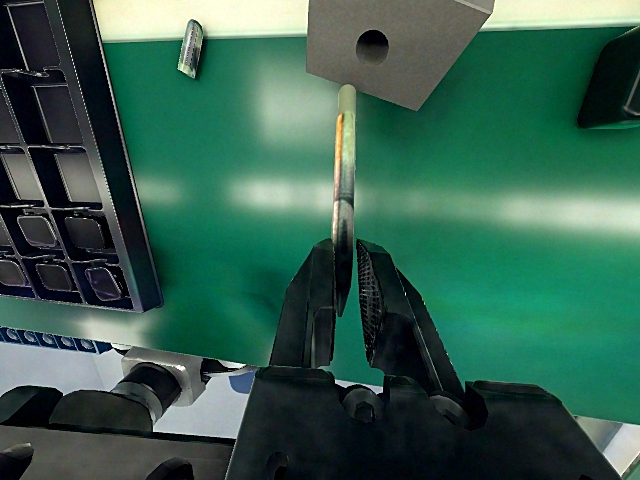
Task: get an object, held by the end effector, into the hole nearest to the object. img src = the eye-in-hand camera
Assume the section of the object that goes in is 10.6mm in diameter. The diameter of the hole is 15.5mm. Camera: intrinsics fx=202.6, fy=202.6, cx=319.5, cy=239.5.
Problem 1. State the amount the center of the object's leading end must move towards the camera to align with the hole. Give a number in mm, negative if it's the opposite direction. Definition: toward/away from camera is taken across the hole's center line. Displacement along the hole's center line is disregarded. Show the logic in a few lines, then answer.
Leading end at (347, 91), hole at (371, 49)
Gap along the axis ≈ 7.0 mm
Pushed straight in, it lands at (350, 80)
Its miss has a component of 35.9 px farther from the camera
Scale that way ≈ 2.0 px/mm
Offset = 35.9 / 2.0 = 18.0 mm
Final answer: 18.0
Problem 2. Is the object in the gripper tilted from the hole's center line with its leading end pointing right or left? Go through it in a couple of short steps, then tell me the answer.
Leading end at (347, 91)
50 mm back along its center line: (344, 176)
If it were straight, that would be at (323, 172)
The difference has a component of 21.2 px right
At about 1.94 px/mm, that's 21.2 / 1.94 = 10.9 mm
Its tail end leans asin(10.9 / 50) = 13° that way, so its leading end points left
Final answer: left
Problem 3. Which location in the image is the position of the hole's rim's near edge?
(378, 30)
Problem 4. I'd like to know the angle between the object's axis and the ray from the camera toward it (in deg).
45
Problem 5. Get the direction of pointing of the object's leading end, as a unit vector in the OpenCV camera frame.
[0.05, -0.99, 0.15]
